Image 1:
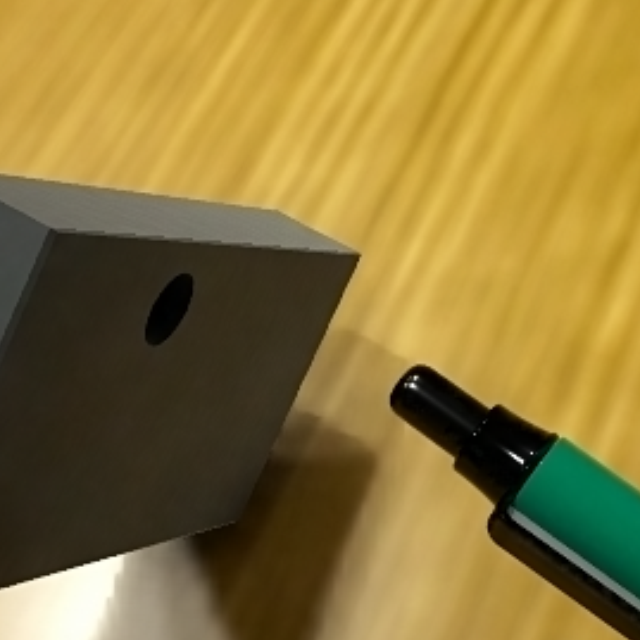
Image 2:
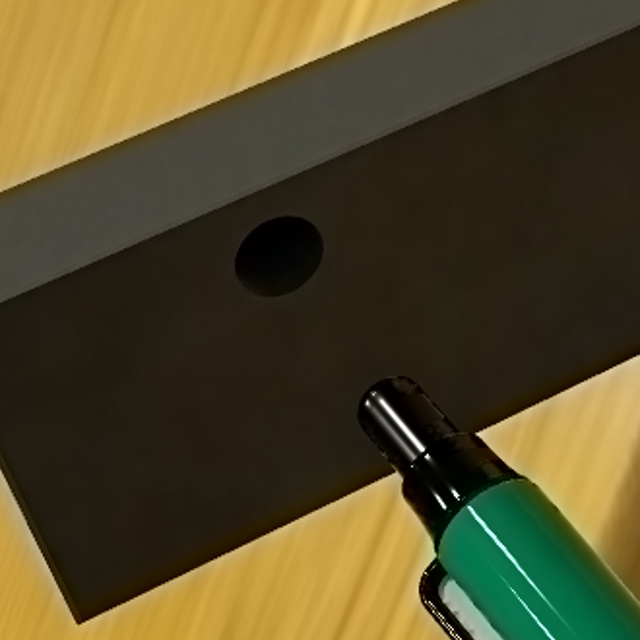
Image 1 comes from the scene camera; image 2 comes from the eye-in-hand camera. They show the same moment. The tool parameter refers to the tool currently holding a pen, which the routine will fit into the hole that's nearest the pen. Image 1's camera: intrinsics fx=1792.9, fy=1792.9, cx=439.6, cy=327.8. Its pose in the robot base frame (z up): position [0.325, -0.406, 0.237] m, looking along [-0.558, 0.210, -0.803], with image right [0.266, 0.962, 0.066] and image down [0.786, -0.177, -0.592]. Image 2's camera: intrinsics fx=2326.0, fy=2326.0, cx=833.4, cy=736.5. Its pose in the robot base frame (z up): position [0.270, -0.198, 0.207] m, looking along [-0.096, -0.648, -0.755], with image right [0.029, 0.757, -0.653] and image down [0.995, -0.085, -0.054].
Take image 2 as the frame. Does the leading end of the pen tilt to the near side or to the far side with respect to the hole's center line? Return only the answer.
Near side
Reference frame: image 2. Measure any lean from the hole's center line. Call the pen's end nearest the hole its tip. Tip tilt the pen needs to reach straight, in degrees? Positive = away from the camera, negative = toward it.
+10°
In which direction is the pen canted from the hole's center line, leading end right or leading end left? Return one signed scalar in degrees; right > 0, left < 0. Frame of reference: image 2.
-3
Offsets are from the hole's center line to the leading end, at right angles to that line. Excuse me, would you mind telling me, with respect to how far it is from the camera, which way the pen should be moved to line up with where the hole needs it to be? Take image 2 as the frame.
Farther from the camera
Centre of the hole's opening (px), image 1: (169, 309)
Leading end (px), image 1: (400, 381)
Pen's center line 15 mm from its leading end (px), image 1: (508, 459)
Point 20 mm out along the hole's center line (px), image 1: (311, 386)
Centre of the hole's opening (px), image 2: (279, 257)
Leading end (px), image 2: (380, 395)
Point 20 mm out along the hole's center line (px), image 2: (365, 370)
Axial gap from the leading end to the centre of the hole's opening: 29.8 mm
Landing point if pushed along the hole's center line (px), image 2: (248, 221)
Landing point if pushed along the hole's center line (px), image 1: (182, 265)
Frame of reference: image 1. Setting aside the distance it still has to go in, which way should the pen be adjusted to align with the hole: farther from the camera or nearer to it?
Farther
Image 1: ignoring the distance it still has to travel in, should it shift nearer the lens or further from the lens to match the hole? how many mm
further from the lens, 3.0 mm
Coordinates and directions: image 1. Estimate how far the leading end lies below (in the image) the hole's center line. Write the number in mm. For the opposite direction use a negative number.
-5.3
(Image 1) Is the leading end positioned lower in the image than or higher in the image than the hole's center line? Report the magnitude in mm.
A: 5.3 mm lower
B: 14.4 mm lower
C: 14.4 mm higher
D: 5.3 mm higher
D
